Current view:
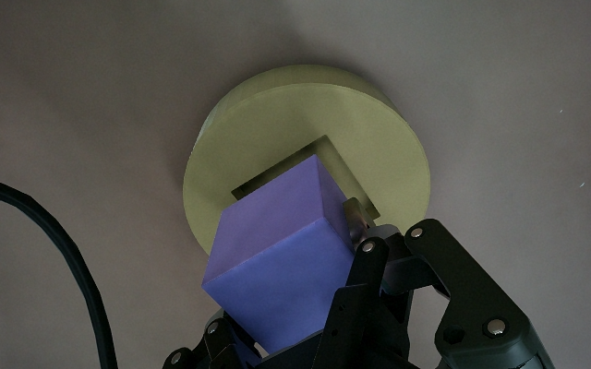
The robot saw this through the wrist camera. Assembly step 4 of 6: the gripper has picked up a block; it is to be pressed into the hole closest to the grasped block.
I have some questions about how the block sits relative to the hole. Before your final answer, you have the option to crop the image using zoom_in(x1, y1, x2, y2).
zoom_in(150, 30, 430, 310)
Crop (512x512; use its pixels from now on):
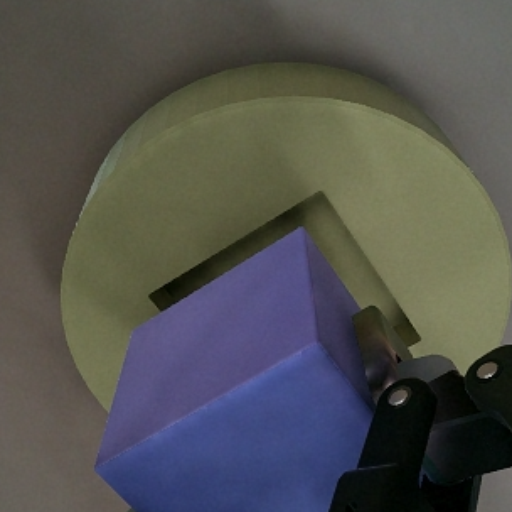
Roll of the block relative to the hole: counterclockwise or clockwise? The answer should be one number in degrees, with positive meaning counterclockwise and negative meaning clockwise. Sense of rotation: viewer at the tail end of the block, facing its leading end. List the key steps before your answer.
Across its leading end, its midline runs from (192, 399) to (358, 304)
Matched to the hole, that would run from (191, 399) to (359, 305)
So it's rolled about 1° counterclockwise
Answer: 1
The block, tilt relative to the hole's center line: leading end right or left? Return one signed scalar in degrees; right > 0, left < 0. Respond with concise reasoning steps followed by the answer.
Leading end at (272, 353)
50 mm back along its center line: (276, 466)
If it were straight, that would be at (282, 474)
The difference has a component of 4.3 px left
At about 4.1 px/mm, that's 4.3 / 4.1 = 1.0 mm
Its tail end leans asin(1.0 / 50) = 1° that way, so its leading end points right
Answer: 1
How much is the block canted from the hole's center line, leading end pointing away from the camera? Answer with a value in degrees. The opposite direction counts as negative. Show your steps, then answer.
Leading end at (272, 353)
50 mm back along its center line: (276, 466)
If it were straight, that would be at (282, 474)
The difference has a component of 8.5 px closer to the camera
At about 3.02 px/mm, that's 8.5 / 3.02 = 2.8 mm
Its tail end leans asin(2.8 / 50) = 3° that way, so its leading end points farther from the camera
Answer: 3
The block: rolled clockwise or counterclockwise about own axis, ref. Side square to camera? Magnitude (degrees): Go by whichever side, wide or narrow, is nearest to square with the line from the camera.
counterclockwise, 32°
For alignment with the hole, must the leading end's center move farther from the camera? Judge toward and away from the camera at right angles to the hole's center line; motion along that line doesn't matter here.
yes
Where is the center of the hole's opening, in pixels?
(288, 318)
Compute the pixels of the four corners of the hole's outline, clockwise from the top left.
(146, 295), (321, 189), (422, 339), (260, 425)
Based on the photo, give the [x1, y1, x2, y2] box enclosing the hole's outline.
[146, 189, 422, 425]
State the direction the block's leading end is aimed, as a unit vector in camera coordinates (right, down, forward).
[-0.01, -0.46, 0.89]
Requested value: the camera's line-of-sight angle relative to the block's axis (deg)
33°
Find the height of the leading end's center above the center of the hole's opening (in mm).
22.4 mm
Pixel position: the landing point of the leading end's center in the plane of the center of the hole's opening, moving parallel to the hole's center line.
(269, 313)
